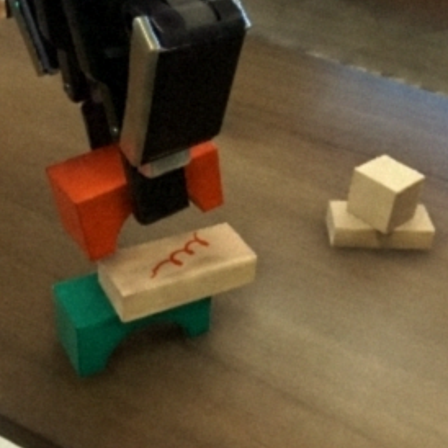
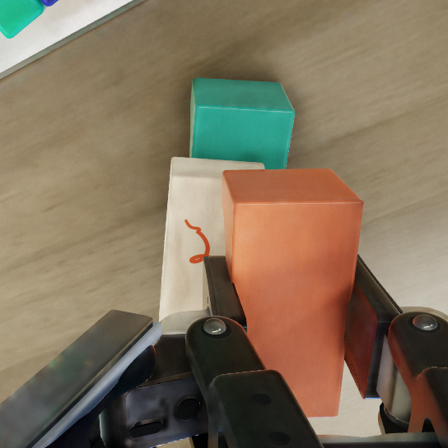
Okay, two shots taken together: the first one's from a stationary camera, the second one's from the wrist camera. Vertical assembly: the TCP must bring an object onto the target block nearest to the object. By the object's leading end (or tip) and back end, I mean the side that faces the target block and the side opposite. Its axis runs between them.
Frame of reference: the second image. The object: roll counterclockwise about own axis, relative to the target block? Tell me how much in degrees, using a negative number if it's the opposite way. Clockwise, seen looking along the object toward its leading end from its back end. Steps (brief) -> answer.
Across its leading end, its midline runs from (219,270) to (322,269)
Matched to the target block, that would run from (219,267) to (321,273)
So it's rolled about 5° counterclockwise
Final answer: +5
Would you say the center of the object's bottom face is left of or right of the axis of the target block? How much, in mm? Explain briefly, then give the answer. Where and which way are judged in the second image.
Leading end at (270,270), target block at (209,267)
Gap along the axis ≈ 12.9 mm
Pushed straight on, it lands at (265,247)
Its miss has a component of 58.1 px right
Scale that way ≈ 3.25 px/mm
Offset = 58.1 / 3.25 = 17.9 mm
Final answer: 17.9 mm right
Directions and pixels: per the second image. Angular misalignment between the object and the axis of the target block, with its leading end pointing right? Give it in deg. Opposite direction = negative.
-3
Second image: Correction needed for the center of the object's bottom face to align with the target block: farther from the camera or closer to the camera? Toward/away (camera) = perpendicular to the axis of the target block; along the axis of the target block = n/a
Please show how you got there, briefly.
The second image: leading end at (270,270), target block at (209,267)
The first image: leading end at (145,215), target block at (179,255)
Let g be the gap along the axis, d the offset away from the second image's camera, and s the offset to the right in the second image
s ≈ 17.9 mm
In the second image it looks 2.4 mm out along the axis: 0.55 g + 0.83 d - 0.07 s = 2.4
In the first image it looks 16.8 mm out along the axis: 0.79 g + 0.41 d + 0.46 s = 16.8
Solving: g = 13.0 mm, d = -4.2 mm
Final answer: farther
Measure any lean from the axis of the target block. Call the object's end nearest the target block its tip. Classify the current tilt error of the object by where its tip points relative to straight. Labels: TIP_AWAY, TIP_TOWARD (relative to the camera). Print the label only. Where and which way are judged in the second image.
TIP_AWAY
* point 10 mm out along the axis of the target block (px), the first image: (180,236)
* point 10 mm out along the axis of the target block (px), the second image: (211,285)
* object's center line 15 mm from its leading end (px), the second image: (280,292)
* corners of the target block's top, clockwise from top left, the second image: (170,175), (271,182), (242,344), (157,340)
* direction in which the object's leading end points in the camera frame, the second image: [-0.02, -0.40, 0.92]
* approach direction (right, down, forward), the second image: [0.00, -0.54, 0.84]
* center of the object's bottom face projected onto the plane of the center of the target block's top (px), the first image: (145,239)
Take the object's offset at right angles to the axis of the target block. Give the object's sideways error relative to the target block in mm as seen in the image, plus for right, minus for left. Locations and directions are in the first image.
-14.5 mm
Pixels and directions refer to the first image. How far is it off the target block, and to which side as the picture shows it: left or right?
14.5 mm to the left
